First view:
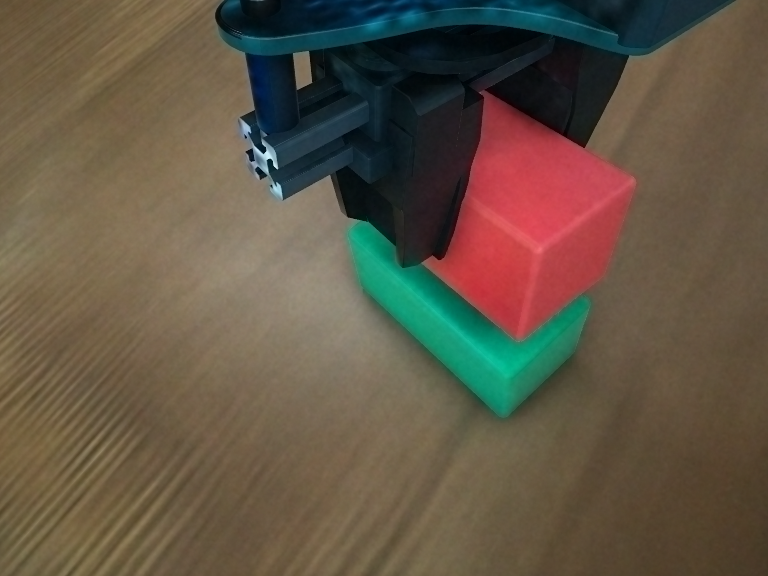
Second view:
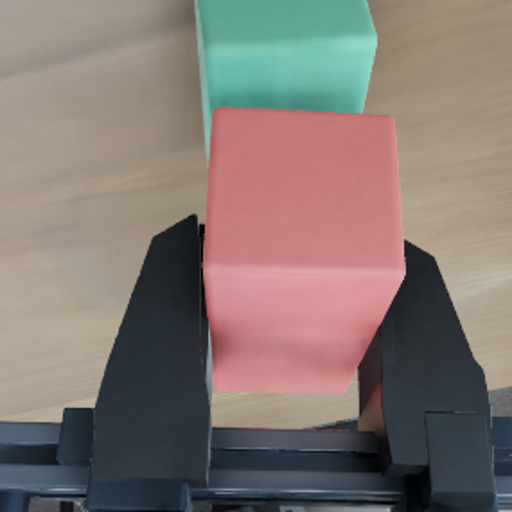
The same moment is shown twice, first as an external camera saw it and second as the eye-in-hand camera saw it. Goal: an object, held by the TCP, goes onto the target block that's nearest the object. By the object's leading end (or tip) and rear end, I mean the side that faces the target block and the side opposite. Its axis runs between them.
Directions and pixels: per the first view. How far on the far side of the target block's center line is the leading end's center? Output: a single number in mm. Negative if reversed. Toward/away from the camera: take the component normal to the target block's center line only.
+0.2
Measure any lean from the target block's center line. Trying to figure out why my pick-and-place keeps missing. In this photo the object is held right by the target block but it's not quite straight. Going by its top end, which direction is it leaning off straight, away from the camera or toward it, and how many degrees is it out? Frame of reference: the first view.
Away from the camera, 9°
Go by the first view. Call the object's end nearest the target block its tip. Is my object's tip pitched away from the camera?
No.
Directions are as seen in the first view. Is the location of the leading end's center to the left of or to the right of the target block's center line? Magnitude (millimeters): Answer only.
0.9 mm right
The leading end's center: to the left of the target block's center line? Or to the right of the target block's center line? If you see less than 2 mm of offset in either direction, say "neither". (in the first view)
neither
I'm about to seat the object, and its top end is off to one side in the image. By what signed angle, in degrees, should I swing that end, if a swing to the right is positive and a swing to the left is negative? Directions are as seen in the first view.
-4°
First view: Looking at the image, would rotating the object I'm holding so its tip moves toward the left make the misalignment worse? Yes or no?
Yes
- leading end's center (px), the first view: (465, 235)
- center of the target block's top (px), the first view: (462, 263)
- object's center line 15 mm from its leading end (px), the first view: (469, 189)
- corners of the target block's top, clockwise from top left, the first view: (343, 230), (423, 168), (595, 299), (509, 380)
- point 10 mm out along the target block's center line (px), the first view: (462, 241)
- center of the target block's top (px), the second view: (285, 159)
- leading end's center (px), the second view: (290, 206)
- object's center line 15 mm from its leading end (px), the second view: (290, 274)
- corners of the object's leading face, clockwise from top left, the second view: (211, 101), (396, 111), (343, 275), (219, 271)
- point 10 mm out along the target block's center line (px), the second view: (293, 199)
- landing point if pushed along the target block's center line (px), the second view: (281, 158)
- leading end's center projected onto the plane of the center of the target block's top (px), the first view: (465, 262)
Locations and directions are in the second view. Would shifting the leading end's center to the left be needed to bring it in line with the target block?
no
